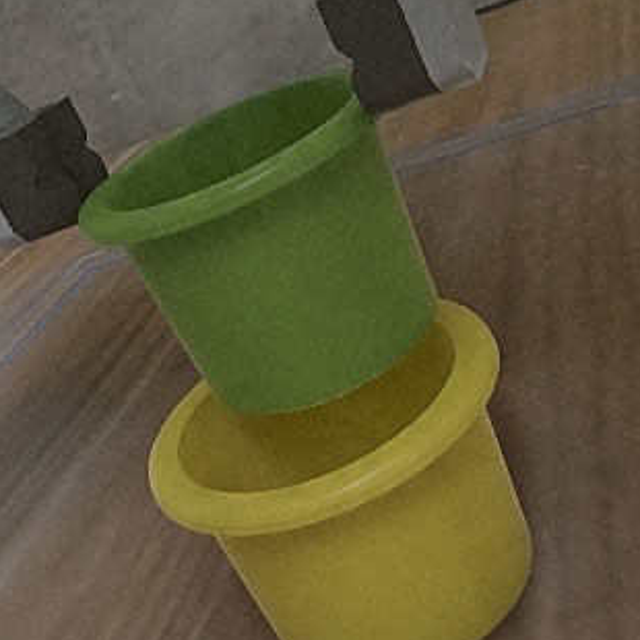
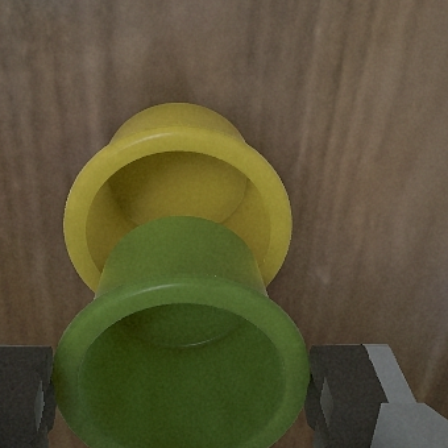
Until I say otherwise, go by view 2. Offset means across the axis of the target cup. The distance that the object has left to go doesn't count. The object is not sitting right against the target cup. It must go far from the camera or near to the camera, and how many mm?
Near to the camera, by 13.1 mm.
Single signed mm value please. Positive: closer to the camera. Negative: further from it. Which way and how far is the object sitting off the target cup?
-13.1
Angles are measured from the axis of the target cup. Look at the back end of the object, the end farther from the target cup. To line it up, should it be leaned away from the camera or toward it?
Away
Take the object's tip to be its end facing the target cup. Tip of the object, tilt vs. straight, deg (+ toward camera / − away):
-2°
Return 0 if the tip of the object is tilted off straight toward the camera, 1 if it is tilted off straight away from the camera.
1
